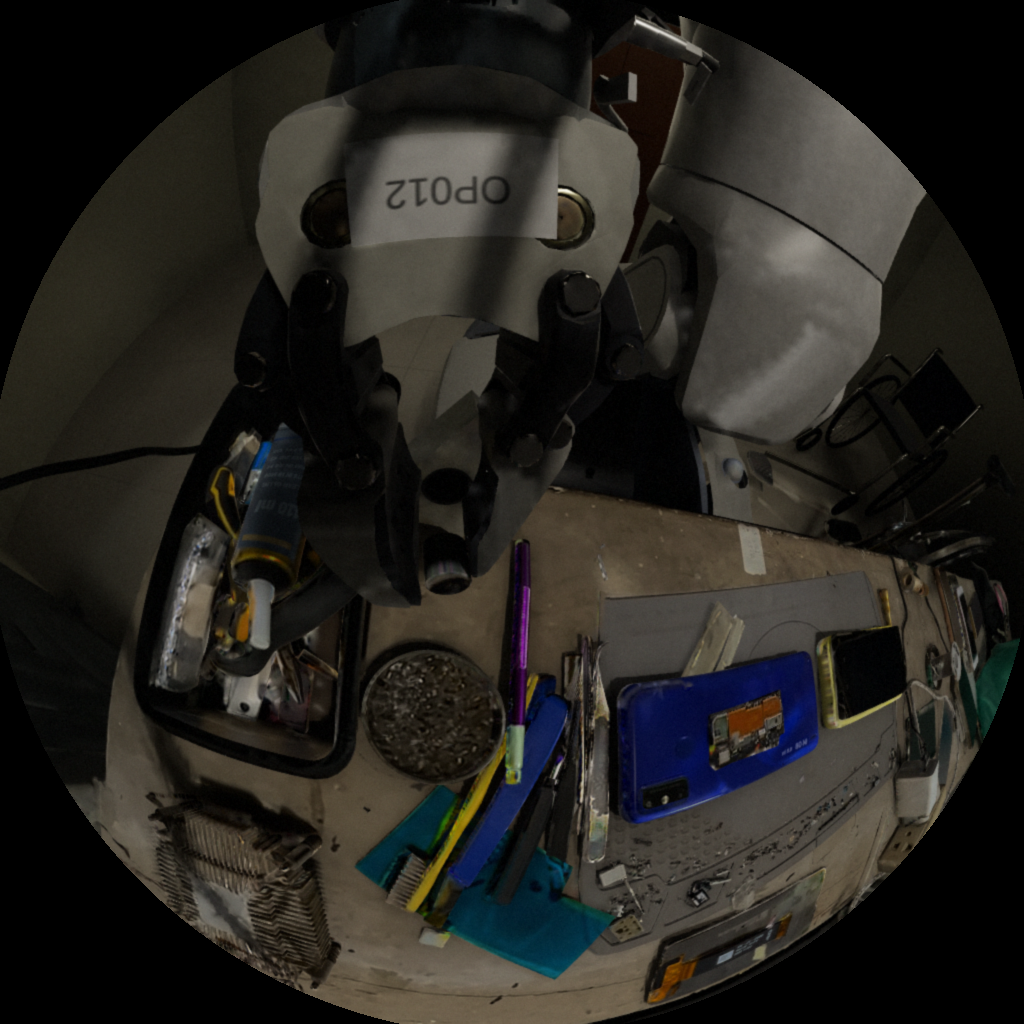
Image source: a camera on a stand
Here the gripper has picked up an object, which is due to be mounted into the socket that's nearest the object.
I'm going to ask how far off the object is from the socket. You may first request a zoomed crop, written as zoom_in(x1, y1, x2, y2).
zoom_in(320, 440, 530, 650)
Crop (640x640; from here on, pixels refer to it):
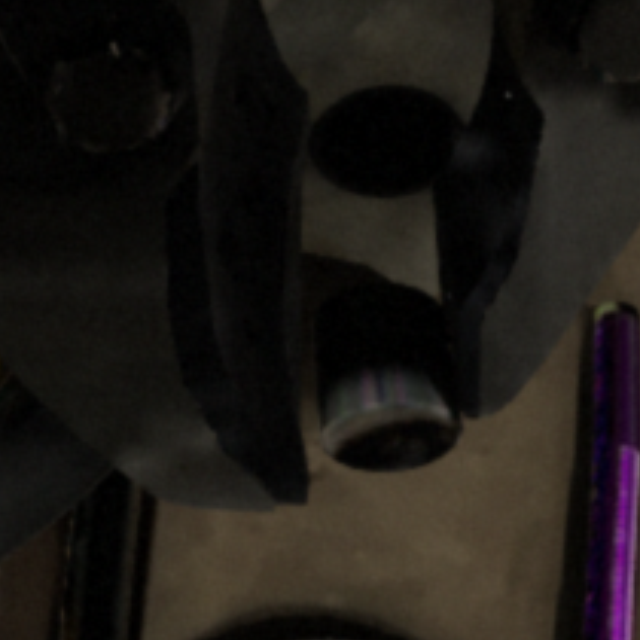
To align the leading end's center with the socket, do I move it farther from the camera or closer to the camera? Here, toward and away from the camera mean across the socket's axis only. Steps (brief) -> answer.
Leading end at (377, 319), socket at (388, 144)
Gap along the axis ≈ 33.8 mm
Pushed straight in, it lands at (361, 124)
Its miss has a component of 22.1 px closer to the camera
Scale that way ≈ 5.85 px/mm
Offset = 22.1 / 5.85 = 3.8 mm
Answer: farther
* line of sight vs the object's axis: 51°
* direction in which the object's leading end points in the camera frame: [-0.19, -0.72, 0.67]
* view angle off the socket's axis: 40°
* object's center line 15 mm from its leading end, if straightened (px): (388, 430)
